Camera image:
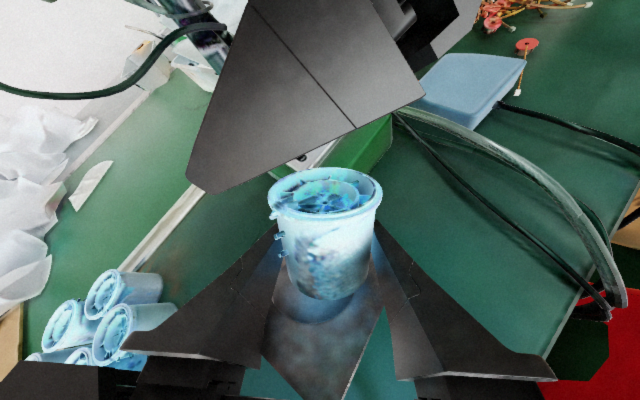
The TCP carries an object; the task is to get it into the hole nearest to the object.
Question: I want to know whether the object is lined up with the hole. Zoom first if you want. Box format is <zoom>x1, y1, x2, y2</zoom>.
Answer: <zoom>250, 150, 450, 350</zoom>
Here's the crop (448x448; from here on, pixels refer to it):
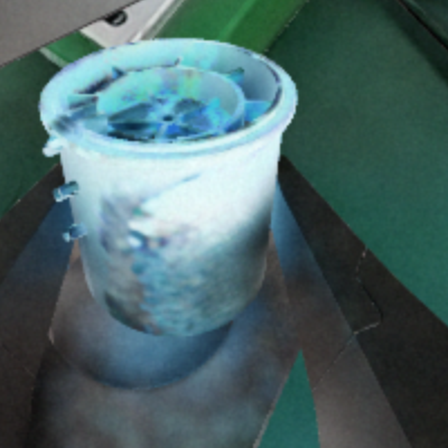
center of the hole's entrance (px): [139, 277]
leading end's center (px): [173, 252]
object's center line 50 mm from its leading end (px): [167, 100]
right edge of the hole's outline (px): [237, 273]
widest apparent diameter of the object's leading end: 181 px
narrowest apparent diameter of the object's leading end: 145 px
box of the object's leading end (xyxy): [84, 192, 265, 338]
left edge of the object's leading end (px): [84, 257]
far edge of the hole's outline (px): [139, 198]
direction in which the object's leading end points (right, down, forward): [0.05, 0.86, 0.52]
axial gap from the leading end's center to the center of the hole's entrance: 5.4 mm
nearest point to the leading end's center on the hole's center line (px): [138, 268]
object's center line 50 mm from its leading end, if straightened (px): [175, 126]
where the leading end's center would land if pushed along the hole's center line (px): [173, 262]
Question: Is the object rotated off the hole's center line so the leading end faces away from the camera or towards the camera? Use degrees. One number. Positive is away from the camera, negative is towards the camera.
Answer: -11.0
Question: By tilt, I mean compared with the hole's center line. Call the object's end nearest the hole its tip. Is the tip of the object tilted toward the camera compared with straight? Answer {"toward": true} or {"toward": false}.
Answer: {"toward": true}
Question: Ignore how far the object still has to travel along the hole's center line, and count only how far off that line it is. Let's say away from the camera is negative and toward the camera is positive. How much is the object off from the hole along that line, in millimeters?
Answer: -4.4 mm
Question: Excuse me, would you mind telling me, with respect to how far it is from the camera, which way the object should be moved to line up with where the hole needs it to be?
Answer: Nearer the camera
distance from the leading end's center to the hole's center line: 10.9 mm
